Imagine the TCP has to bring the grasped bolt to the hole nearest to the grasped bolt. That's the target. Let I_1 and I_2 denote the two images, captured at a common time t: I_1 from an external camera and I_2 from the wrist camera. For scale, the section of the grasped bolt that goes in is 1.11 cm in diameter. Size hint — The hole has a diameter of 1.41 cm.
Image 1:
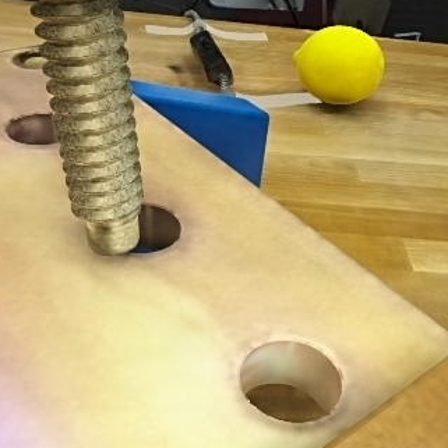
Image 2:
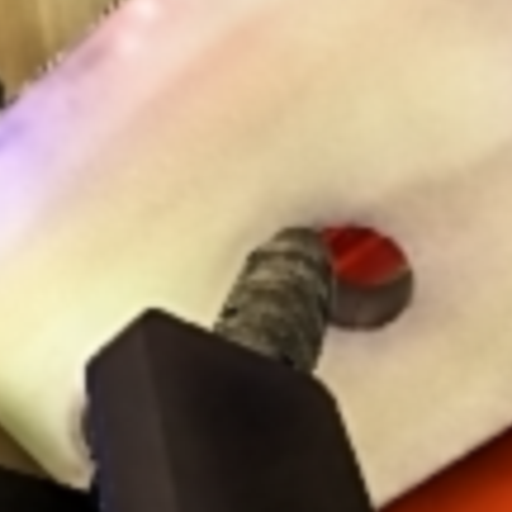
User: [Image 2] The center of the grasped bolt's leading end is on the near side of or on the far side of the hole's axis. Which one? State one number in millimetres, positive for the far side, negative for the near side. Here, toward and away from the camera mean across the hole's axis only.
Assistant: -1.2
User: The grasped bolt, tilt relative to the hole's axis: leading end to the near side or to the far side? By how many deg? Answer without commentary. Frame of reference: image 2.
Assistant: far side, 5°
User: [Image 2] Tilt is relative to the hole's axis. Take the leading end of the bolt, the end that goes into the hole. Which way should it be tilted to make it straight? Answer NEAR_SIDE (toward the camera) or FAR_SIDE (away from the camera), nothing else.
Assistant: NEAR_SIDE
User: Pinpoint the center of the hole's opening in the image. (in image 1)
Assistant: (140, 226)
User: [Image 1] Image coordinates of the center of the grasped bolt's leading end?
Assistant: (114, 242)
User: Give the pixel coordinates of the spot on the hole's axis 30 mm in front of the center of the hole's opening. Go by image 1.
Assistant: (136, 58)
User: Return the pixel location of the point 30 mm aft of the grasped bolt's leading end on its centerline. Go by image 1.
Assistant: (85, 63)
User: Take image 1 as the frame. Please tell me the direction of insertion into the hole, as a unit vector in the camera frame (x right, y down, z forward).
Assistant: [-0.10, 0.75, 0.65]
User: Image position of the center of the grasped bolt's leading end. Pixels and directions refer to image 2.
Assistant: (300, 256)
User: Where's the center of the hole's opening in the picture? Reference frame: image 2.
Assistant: (354, 280)
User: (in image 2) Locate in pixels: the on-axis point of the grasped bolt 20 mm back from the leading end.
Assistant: (267, 339)
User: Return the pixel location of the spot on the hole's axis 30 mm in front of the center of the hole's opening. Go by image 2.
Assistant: (306, 441)
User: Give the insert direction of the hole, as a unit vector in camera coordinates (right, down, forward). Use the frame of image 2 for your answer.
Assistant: [0.22, -0.31, 0.92]
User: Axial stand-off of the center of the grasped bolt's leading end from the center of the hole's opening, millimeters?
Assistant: 0.9 mm
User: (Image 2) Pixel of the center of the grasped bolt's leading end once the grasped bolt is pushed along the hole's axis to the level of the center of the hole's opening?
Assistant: (301, 252)
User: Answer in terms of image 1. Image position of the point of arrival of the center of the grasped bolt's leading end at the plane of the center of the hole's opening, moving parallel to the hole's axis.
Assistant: (114, 246)
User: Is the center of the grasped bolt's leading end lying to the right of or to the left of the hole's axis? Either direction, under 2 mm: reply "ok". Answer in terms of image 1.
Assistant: left
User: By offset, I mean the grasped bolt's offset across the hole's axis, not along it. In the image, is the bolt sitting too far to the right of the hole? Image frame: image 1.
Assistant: No
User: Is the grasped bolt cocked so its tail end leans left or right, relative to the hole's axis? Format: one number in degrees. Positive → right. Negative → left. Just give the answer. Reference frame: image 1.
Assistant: -4
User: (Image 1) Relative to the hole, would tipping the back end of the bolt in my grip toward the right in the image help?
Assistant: Yes
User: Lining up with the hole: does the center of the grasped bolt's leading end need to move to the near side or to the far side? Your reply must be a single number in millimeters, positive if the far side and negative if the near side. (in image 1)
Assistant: 5.4
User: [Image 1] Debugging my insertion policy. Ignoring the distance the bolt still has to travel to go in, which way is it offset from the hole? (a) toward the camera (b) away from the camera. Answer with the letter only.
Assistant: a
